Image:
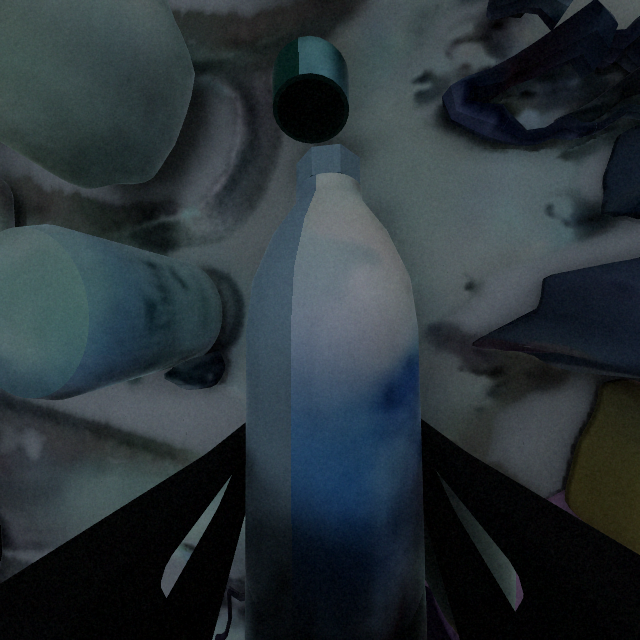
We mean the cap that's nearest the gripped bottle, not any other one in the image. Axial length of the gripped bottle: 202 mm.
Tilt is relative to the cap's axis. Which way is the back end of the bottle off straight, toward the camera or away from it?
Toward the camera, by 5°.
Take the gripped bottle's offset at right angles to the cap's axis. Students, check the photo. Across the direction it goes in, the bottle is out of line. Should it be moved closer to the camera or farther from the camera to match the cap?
Farther
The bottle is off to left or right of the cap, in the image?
Right
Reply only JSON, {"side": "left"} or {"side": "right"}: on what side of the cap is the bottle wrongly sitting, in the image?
{"side": "right"}
